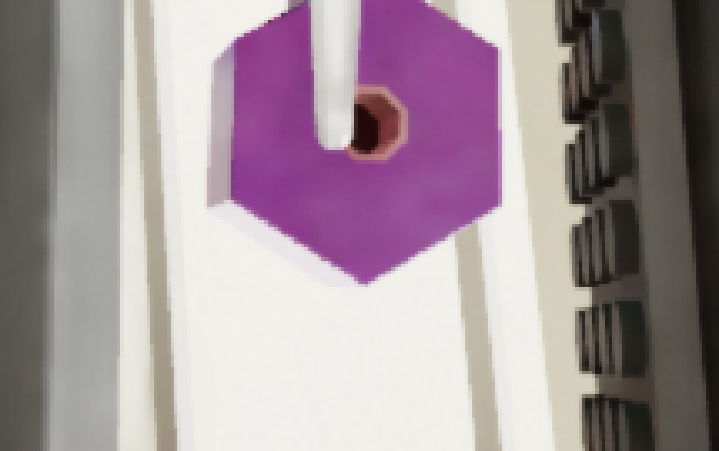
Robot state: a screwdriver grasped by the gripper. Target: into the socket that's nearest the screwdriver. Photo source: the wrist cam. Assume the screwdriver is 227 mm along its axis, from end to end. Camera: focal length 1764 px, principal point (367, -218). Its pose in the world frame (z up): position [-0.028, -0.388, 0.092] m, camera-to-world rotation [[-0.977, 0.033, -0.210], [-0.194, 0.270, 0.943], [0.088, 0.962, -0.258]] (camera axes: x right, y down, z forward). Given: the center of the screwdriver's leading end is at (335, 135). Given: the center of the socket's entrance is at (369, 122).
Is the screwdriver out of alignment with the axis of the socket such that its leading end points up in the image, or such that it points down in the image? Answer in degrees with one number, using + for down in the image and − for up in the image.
9
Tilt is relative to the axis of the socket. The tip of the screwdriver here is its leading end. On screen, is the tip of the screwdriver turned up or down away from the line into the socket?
down
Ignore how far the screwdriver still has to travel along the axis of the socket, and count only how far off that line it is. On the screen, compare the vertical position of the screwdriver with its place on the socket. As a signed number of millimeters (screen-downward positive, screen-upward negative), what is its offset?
+2.9 mm
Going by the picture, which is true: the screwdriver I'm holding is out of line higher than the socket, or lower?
lower
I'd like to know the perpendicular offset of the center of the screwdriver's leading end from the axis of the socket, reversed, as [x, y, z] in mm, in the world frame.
[-7.6, 0.0, -2.3]
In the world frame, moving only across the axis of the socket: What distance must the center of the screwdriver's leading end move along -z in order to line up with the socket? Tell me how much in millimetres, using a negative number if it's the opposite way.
2.3
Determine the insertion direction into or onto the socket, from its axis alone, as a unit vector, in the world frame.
[0.00, 1.00, 0.00]
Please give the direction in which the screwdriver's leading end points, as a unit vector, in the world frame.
[-0.18, 0.97, 0.18]
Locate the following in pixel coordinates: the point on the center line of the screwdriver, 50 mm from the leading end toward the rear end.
(326, 28)
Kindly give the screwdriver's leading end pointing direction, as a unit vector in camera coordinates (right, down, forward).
[0.00, 0.43, 0.90]
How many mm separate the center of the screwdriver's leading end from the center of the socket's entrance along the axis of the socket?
Can't tell exactly from nearly end-on: roughly 0 to 22 mm. A look from the side would settle it.
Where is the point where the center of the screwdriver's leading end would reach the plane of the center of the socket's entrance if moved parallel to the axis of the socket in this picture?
(320, 142)
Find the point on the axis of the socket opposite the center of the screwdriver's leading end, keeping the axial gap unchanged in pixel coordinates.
(386, 115)
